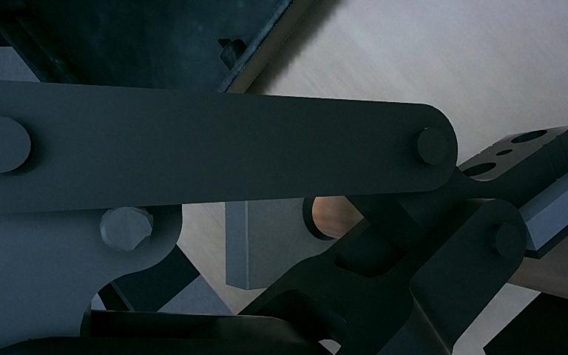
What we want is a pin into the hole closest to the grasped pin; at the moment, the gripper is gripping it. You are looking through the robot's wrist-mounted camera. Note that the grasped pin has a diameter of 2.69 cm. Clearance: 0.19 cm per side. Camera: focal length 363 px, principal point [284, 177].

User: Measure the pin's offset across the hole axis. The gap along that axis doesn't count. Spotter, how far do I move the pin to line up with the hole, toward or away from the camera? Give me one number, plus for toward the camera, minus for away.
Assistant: +1.7 mm
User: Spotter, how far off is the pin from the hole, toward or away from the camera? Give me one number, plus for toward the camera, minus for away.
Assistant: -1.7 mm
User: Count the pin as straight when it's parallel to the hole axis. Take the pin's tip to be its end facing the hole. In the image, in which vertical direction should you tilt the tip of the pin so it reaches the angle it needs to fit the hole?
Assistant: Down
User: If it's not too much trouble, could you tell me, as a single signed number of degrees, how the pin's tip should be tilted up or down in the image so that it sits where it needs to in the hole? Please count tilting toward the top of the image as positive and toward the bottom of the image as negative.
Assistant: -5.7°
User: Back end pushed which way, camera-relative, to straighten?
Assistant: Away from the camera.
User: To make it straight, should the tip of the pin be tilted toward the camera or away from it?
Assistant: The tip should be tilted 12.0° toward the camera.
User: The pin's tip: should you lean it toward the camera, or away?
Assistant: toward
